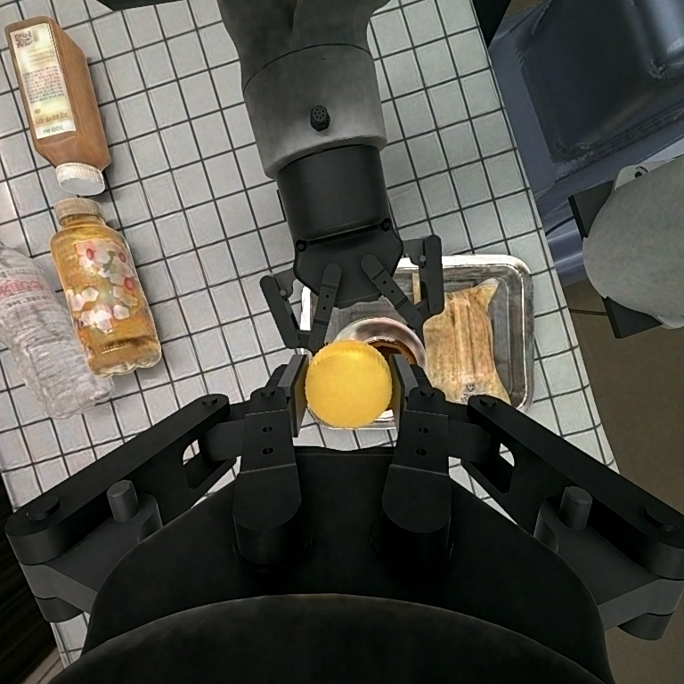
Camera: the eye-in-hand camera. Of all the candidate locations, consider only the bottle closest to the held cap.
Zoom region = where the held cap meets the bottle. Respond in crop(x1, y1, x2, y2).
crop(250, 270, 480, 500)
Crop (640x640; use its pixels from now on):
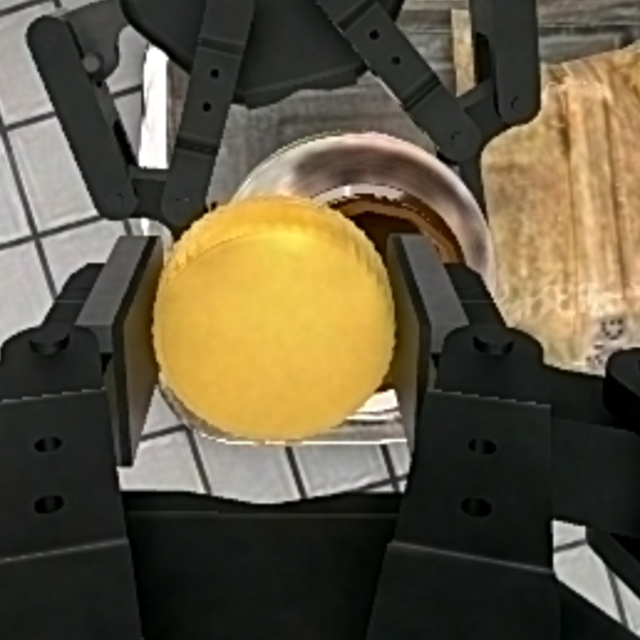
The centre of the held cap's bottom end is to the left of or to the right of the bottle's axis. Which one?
left
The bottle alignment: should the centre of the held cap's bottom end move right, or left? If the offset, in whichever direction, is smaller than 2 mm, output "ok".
right
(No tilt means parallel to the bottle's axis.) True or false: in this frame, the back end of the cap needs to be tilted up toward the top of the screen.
True
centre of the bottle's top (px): [371, 298]
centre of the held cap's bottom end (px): [274, 302]
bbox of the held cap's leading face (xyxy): [158, 193, 390, 403]
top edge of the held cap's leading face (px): [273, 193]
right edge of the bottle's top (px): [468, 299]
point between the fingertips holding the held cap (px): [274, 300]
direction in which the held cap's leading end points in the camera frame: [0.03, -0.34, 0.94]
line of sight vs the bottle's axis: 10°
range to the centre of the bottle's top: 16.5 cm
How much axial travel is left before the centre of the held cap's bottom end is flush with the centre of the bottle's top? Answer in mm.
Unclear from nearly end-on: probably 0 to 11 mm. A look from the side would settle it.
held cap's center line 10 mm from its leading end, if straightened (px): [273, 311]
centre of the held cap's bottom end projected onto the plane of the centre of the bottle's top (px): [274, 297]
